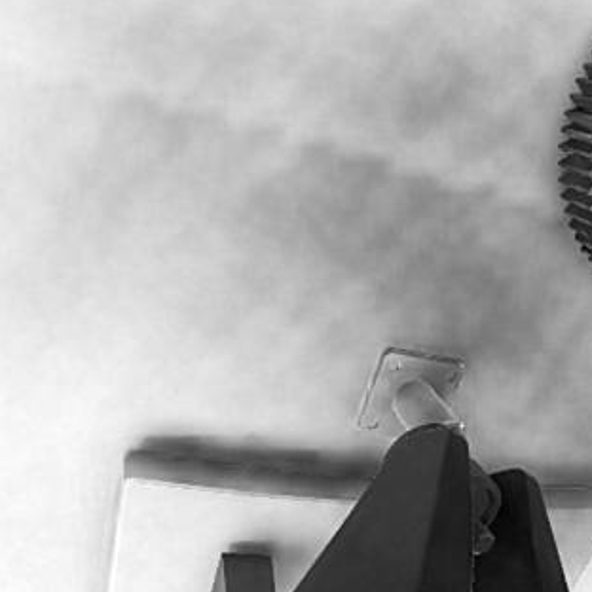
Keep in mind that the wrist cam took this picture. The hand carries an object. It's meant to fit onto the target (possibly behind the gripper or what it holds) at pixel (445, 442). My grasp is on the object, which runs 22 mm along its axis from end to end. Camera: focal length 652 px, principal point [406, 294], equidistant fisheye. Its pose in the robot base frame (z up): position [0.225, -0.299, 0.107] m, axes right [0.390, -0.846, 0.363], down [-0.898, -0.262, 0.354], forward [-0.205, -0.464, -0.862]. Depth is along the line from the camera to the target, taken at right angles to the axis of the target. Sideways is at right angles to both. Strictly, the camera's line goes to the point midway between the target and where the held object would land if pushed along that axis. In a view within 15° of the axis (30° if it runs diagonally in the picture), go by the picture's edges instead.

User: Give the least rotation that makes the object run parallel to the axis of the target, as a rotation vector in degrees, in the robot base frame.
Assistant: [0, 0, 0]

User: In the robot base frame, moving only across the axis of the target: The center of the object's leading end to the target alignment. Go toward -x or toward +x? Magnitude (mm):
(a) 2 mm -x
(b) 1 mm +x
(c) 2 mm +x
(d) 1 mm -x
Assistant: c

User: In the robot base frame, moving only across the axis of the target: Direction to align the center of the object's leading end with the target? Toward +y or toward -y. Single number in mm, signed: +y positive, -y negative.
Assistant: -5

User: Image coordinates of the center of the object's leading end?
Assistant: [422, 459]

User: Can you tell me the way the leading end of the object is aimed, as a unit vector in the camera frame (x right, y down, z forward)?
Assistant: [-0.36, -0.35, 0.86]

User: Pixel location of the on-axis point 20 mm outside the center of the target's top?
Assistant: [500, 512]

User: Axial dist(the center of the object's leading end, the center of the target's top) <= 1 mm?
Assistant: no

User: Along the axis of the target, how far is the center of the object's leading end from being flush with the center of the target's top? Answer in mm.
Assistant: 3 mm

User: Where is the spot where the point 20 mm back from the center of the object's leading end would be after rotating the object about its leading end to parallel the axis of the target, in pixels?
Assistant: [476, 535]
